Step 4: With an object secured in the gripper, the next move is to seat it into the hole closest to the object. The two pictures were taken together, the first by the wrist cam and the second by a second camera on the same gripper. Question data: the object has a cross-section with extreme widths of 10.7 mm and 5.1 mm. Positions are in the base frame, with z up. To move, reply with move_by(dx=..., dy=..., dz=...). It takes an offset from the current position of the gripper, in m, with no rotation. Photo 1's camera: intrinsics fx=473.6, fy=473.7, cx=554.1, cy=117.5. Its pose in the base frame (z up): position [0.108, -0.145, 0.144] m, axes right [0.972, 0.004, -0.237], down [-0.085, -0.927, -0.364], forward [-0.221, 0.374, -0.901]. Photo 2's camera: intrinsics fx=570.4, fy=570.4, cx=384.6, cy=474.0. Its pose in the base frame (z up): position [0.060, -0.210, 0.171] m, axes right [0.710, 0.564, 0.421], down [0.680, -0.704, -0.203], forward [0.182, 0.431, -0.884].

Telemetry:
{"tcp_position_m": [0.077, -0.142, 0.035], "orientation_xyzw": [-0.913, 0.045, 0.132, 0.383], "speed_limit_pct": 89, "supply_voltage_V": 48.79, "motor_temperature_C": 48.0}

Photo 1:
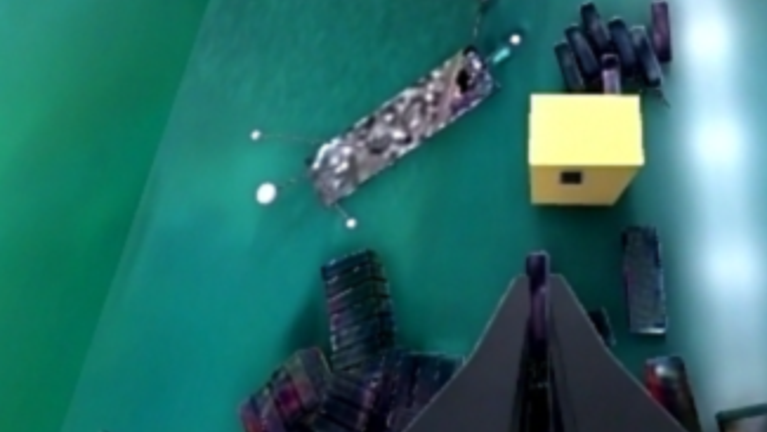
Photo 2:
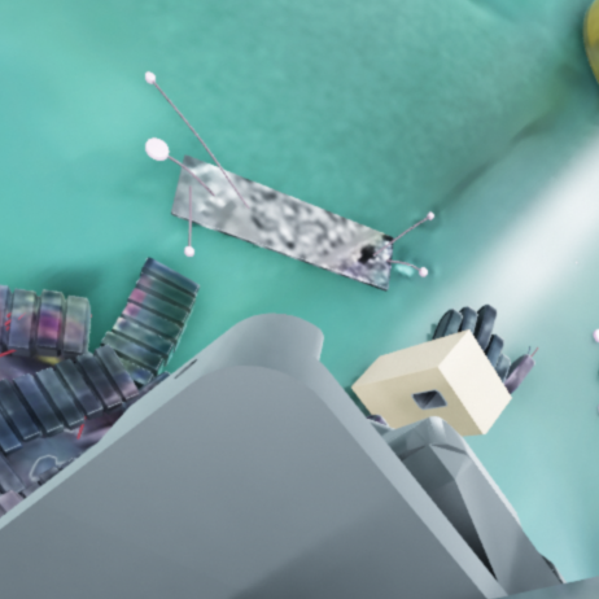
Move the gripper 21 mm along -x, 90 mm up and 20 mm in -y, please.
move_by(dx=-0.021, dy=-0.020, dz=0.090)
